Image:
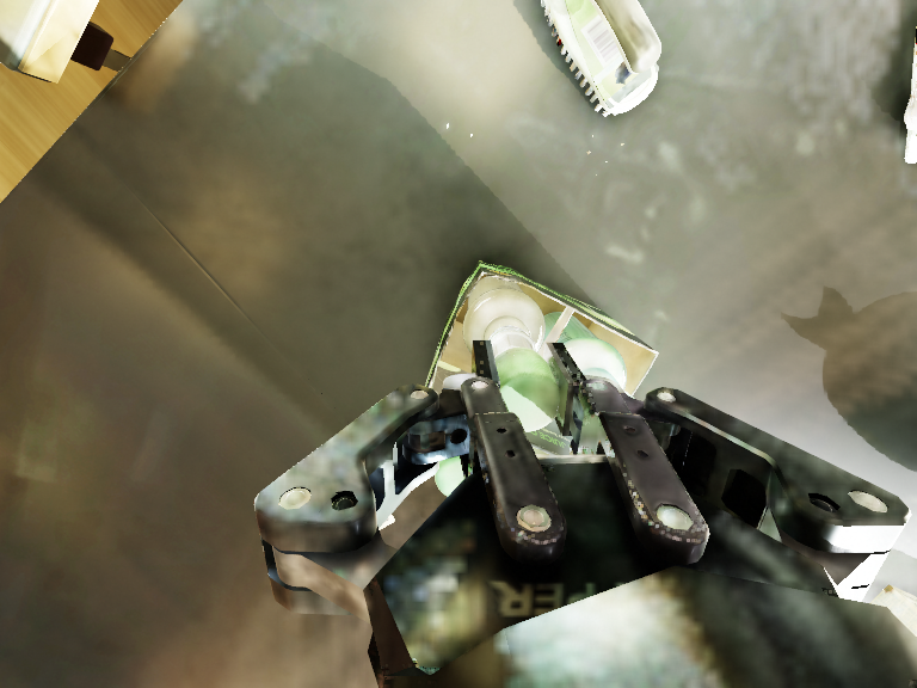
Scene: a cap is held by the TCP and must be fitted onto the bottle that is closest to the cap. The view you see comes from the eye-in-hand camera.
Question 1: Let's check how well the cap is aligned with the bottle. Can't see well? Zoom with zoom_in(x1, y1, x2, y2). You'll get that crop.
zoom_in(460, 290, 580, 410)
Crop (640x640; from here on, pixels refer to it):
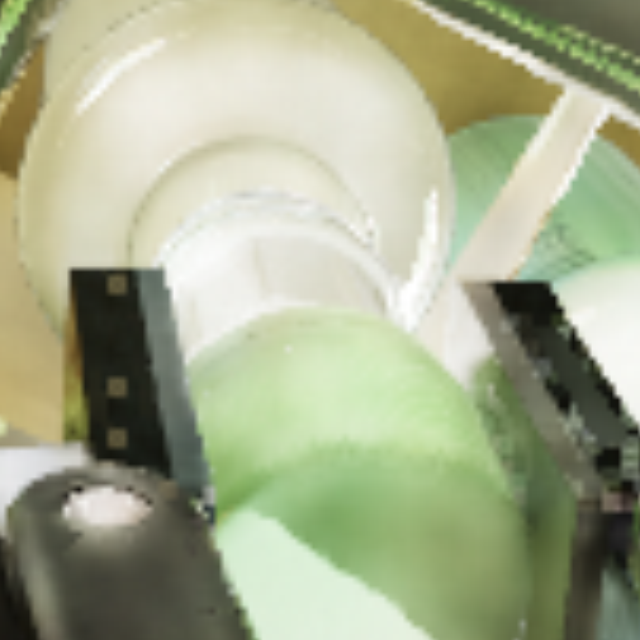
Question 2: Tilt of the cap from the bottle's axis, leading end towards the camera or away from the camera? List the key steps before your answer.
If it were straight, the cap would be seen about 21° from end-on
It's seen about 29° from end-on
Its rear end leans 29 - 21 = 8° away from the camera, so its leading end points towards the camera
Answer: towards
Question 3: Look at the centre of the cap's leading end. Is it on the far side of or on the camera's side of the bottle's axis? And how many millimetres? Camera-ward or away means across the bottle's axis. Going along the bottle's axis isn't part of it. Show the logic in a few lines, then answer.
Leading end at [308, 454], bottle at [294, 415]
Gap along the axis ≈ 13.1 mm
Pushed straight on, it lands at [291, 397]
Its miss has a component of 17.7 px towards the camera
Scale that way ≈ 11.53 px/mm
Offset = 17.7 / 11.53 = 1.5 mm
Answer: camera's side, 1.5 mm
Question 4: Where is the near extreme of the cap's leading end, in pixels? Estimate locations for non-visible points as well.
[266, 310]
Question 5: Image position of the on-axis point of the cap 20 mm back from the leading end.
[351, 589]
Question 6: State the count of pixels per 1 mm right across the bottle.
12.2
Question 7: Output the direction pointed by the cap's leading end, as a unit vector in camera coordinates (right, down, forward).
[-0.02, -0.39, 0.92]
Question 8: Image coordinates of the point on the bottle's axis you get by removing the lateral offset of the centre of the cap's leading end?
[311, 472]
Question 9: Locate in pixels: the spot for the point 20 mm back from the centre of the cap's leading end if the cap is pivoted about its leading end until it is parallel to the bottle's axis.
[339, 558]
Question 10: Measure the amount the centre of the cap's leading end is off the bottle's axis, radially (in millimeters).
1.5 mm
